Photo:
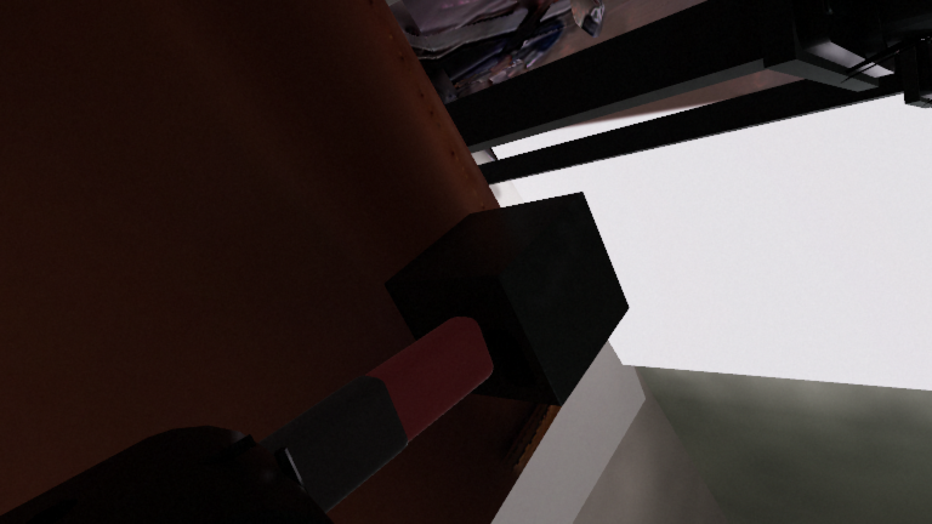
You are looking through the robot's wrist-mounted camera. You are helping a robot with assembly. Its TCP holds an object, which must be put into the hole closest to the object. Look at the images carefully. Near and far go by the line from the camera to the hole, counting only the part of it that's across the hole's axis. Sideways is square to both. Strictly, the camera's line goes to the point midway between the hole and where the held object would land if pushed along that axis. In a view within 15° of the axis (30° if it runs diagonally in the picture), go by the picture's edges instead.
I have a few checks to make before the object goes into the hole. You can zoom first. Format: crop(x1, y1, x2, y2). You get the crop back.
crop(200, 144, 580, 524)
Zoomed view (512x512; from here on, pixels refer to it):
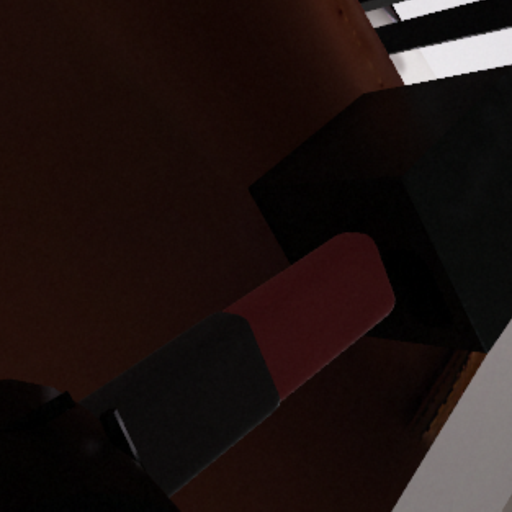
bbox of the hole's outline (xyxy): [381, 249, 453, 327]
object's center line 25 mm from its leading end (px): (292, 328)
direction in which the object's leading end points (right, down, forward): [0.67, -0.41, 0.62]
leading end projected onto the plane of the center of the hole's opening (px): (381, 257)
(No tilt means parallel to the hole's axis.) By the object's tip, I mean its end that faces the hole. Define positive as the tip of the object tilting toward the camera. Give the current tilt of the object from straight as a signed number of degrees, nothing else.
-2
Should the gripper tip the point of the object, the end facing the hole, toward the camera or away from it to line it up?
Toward the camera
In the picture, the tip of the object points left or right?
right
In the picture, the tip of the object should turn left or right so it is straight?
left
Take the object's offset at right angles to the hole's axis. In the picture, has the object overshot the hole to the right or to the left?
It has overshot to the left.
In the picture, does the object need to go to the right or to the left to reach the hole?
It needs to go to the right.
